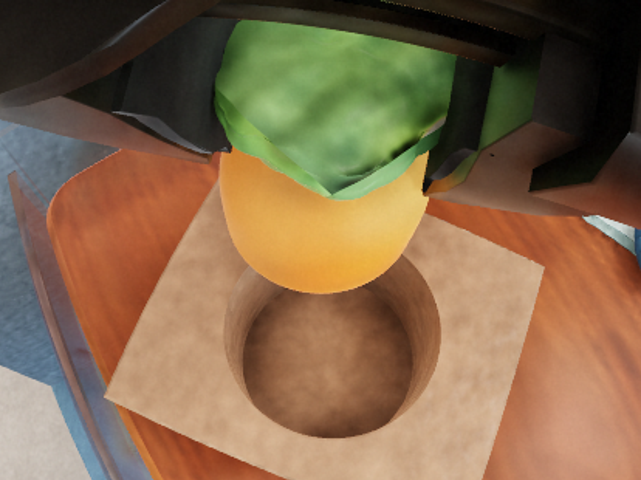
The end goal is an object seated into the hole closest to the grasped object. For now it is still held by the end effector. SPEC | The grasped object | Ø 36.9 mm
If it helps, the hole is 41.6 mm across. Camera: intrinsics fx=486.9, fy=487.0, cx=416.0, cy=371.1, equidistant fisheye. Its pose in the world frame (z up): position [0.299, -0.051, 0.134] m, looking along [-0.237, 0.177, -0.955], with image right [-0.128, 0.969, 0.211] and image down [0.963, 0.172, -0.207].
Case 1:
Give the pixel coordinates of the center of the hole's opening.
(333, 327)

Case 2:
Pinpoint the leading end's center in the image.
(321, 205)

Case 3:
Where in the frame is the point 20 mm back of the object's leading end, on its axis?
(329, 150)

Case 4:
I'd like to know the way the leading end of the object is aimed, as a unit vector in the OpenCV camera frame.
[-0.24, 0.12, 0.96]

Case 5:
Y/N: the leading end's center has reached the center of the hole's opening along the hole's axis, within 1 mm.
No

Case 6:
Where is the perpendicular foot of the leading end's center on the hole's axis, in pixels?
(334, 318)

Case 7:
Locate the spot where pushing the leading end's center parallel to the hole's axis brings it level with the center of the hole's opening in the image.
(320, 218)

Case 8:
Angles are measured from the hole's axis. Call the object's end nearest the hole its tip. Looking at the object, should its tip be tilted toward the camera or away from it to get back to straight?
toward

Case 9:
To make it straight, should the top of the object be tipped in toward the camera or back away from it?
It should be tipped 5 degrees back away from the camera.

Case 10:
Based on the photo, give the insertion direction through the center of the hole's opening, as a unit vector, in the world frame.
[0.00, 0.00, -1.00]

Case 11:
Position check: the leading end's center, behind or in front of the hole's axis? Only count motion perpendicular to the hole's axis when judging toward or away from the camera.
Behind

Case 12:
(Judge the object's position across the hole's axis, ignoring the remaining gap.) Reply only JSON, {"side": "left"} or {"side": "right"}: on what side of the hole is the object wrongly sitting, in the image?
{"side": "left"}

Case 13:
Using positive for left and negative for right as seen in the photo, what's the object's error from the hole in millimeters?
+4.7 mm

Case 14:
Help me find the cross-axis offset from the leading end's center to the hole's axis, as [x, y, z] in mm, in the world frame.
[22.4, 7.0, 0.0]

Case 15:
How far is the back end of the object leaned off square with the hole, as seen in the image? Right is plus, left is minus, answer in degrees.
2°

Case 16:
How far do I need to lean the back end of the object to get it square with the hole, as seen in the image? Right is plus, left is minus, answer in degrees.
-2°

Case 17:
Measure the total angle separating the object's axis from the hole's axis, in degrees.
5
